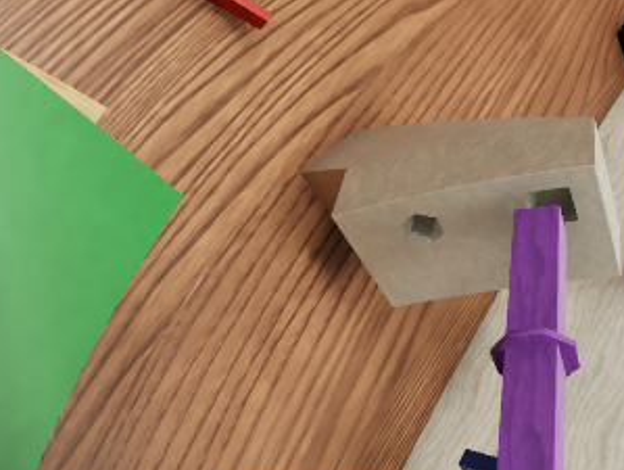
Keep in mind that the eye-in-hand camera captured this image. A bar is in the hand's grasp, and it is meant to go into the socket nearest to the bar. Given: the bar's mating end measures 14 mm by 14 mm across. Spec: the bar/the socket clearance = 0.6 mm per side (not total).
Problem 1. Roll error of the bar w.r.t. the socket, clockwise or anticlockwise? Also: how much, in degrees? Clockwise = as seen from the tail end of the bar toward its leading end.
clockwise, 3°

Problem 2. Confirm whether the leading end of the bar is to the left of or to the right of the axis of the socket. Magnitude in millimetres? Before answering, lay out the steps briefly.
Leading end at (540, 222), socket at (550, 206)
Gap along the axis ≈ 8.3 mm
Pushed straight in, it lands at (541, 205)
Its miss has a component of 8.9 px to the left
Scale that way ≈ 3.13 px/mm
Offset = 8.9 / 3.13 = 2.8 mm
=> left, 2.8 mm

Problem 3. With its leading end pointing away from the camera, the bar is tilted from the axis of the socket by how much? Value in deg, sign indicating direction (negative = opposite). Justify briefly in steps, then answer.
Leading end at (540, 222)
50 mm back along its center line: (536, 343)
If it were straight, that would be at (533, 344)
The difference has a component of 0.8 px nearer to the camera
At about 2.18 px/mm, that's 0.8 / 2.18 = 0.4 mm
Its tail end leans asin(0.4 / 50) = 0° that way
=> 0

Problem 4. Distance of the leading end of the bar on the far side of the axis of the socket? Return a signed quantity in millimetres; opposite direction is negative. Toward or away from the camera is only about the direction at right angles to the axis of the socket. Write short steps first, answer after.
Leading end at (540, 222), socket at (550, 206)
Gap along the axis ≈ 8.3 mm
Pushed straight in, it lands at (541, 205)
Its miss has a component of 0.6 px nearer to the camera
Scale that way ≈ 2.24 px/mm
Offset = 0.6 / 2.24 = 0.3 mm
=> -0.3
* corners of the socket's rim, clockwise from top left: (521, 193), (569, 186), (578, 220), (533, 226)
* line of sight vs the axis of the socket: 41°
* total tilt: 1°
